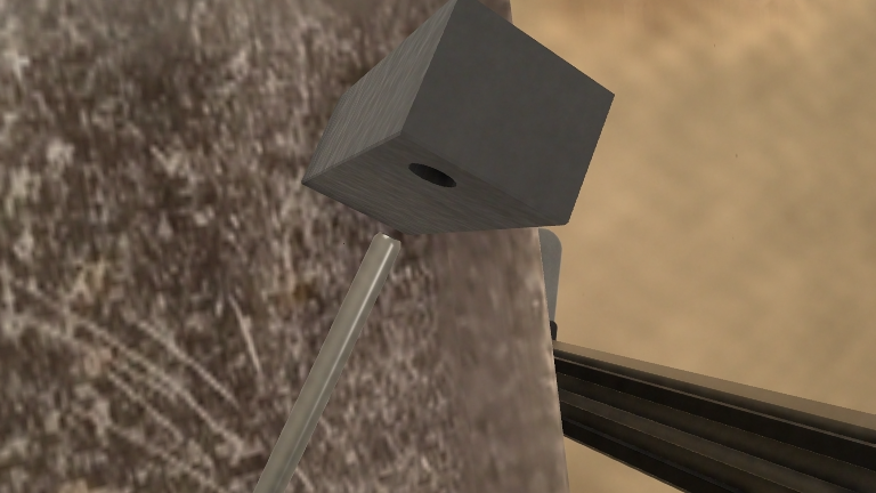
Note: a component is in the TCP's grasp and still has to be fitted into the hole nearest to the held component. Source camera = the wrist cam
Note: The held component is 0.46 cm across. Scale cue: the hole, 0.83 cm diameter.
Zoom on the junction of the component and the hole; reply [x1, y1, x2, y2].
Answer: [250, 100, 550, 400]
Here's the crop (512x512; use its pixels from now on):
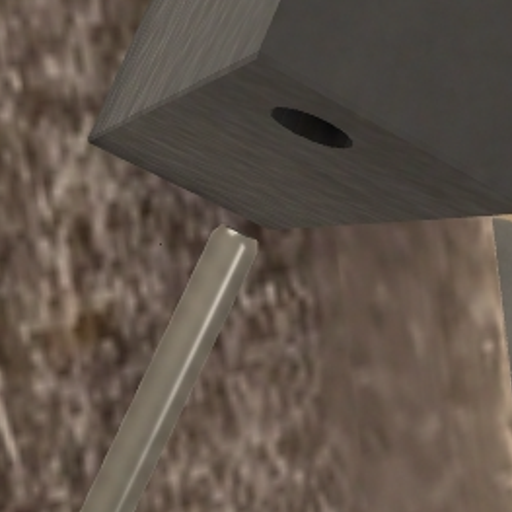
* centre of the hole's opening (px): [311, 128]
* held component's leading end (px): [239, 232]
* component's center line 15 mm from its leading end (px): [170, 377]
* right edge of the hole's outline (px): [352, 145]
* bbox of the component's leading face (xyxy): [217, 221, 262, 242]
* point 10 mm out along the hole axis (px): [270, 227]
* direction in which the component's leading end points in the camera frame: [0.43, -0.90, -0.05]
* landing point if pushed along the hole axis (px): [284, 125]

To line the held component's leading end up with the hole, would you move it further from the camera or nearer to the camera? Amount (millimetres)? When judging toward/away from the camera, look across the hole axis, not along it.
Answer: 2.8 mm nearer

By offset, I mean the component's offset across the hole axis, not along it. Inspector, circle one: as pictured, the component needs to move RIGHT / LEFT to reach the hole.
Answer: Right

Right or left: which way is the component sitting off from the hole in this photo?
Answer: left

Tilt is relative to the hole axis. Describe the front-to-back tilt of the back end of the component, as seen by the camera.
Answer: Leaning away from the camera

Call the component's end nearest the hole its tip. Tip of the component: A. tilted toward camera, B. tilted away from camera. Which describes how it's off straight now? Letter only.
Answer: A

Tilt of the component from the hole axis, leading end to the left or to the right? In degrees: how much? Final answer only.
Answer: 3 deg right

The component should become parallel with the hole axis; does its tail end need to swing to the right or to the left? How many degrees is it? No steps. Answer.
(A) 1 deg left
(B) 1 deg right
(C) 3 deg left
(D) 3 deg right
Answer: D
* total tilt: 13 deg
